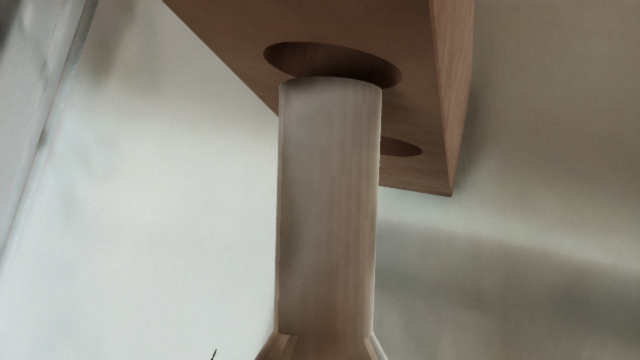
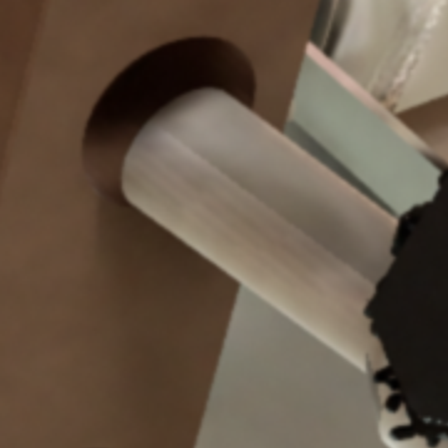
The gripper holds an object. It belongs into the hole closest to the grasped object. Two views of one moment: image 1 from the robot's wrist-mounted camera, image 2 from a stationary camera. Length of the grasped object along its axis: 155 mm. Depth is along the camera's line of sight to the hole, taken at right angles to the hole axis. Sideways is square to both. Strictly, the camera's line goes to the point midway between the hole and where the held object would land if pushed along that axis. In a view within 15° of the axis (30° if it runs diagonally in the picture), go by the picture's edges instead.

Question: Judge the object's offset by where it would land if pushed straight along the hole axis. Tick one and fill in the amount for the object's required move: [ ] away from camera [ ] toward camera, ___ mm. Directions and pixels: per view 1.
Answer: Toward camera, 1.8 mm
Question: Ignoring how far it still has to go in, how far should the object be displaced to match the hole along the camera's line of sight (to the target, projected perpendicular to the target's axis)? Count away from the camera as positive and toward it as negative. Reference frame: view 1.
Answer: -1.8 mm
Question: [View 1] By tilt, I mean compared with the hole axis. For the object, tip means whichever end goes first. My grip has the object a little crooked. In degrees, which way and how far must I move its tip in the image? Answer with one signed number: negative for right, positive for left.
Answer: -7°
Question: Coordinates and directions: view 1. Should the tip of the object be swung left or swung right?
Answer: It should be swung right.
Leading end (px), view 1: (330, 87)
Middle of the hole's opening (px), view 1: (332, 67)
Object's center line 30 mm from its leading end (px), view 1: (318, 271)
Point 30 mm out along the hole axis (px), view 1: (295, 250)
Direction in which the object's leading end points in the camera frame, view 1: [0.07, -0.99, 0.13]
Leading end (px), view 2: (178, 146)
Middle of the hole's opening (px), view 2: (169, 120)
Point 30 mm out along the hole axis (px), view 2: (319, 258)
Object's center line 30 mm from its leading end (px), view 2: (352, 289)
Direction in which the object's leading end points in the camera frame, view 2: [-0.64, -0.51, 0.58]
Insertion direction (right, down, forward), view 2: [-0.55, -0.49, 0.67]
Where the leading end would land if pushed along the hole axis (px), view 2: (164, 134)
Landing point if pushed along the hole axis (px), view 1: (333, 71)
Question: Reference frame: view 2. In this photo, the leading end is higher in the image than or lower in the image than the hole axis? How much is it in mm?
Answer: Lower, 1.5 mm
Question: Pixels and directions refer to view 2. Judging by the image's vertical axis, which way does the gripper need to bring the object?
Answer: Up
